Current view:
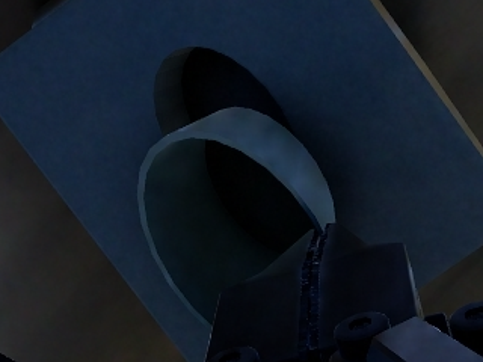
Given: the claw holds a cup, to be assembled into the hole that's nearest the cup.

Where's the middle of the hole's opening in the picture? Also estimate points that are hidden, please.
(227, 134)
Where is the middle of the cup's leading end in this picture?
(269, 183)
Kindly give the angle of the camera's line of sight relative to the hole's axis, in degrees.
12 degrees
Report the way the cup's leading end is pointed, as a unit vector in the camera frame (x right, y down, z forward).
[0.02, -0.20, 0.98]
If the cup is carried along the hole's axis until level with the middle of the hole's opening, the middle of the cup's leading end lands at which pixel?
(274, 175)
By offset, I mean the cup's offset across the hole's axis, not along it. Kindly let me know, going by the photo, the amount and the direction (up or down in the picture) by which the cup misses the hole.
Down, 8.8 mm
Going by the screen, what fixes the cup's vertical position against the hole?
Bring it higher
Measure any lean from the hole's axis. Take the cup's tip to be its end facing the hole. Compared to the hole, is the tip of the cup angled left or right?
Left.
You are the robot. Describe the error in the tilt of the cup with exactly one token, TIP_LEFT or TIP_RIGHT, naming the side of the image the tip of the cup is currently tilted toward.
TIP_LEFT
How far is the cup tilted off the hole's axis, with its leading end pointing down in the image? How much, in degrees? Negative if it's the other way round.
-3
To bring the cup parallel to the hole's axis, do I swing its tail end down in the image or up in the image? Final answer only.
Up
